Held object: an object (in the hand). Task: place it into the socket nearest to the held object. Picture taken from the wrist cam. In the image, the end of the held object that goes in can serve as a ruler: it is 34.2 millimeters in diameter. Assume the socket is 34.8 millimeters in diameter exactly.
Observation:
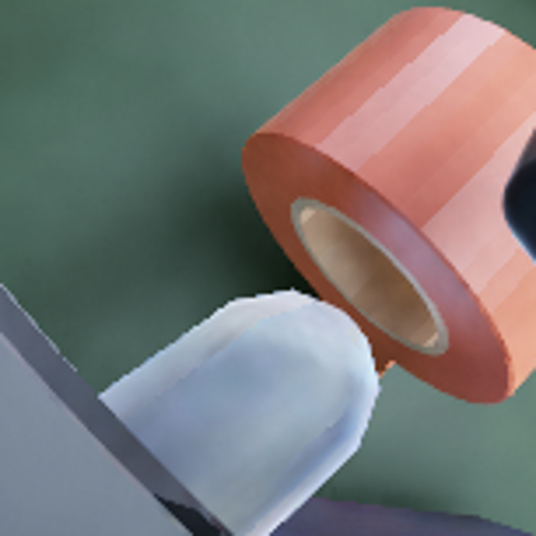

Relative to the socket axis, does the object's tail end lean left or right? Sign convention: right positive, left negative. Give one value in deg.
-4
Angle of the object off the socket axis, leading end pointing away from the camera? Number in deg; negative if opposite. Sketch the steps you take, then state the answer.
If it were straight, the object would be seen about 76° from end-on
It's seen about 77° from end-on
Its tail end leans 77 - 76 = 1° farther from the camera, so its leading end points closer to the camera
Answer: -1
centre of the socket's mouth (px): (366, 279)
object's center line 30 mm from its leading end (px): (220, 434)
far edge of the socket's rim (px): (349, 298)
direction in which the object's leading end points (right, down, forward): [0.75, -0.55, 0.37]
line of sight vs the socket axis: 73 deg
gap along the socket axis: 9.5 mm
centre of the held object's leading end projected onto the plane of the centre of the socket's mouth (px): (385, 292)
